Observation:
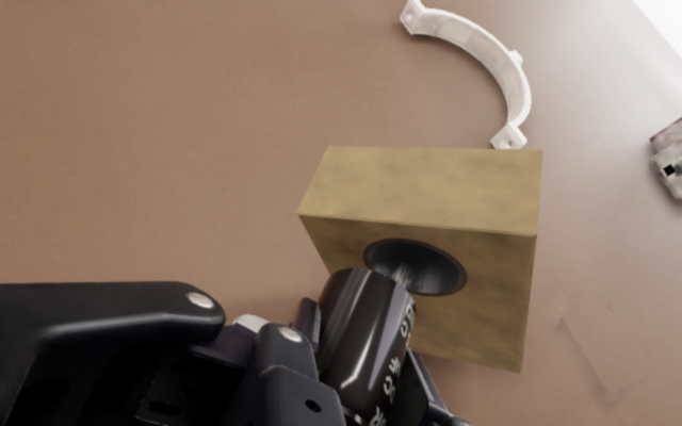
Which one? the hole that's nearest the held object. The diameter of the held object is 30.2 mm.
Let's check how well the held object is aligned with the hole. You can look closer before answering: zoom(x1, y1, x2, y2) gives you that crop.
zoom(220, 146, 500, 426)
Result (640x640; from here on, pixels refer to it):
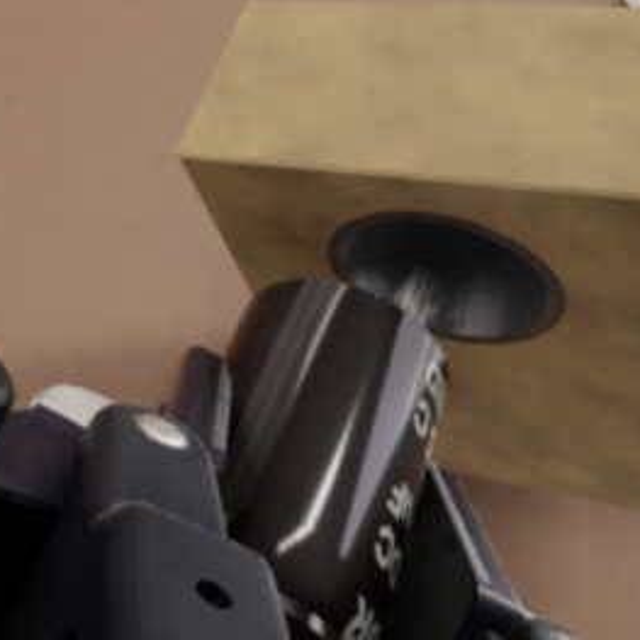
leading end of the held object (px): (344,349)
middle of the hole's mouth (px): (442,282)
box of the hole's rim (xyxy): [341, 220, 550, 336]
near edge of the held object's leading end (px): (361,282)
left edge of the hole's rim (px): (341,252)
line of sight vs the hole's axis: 60°
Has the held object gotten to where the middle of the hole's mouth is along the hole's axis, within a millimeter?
no
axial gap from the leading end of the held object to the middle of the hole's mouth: 15 mm
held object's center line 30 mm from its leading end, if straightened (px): (277,564)
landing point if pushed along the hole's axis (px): (372,260)
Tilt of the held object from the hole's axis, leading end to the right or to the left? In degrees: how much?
right, 2°
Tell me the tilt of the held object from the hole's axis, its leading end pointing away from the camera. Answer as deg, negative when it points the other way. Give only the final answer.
11
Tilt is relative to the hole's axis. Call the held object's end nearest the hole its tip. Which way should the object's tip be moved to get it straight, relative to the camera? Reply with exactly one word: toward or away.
toward
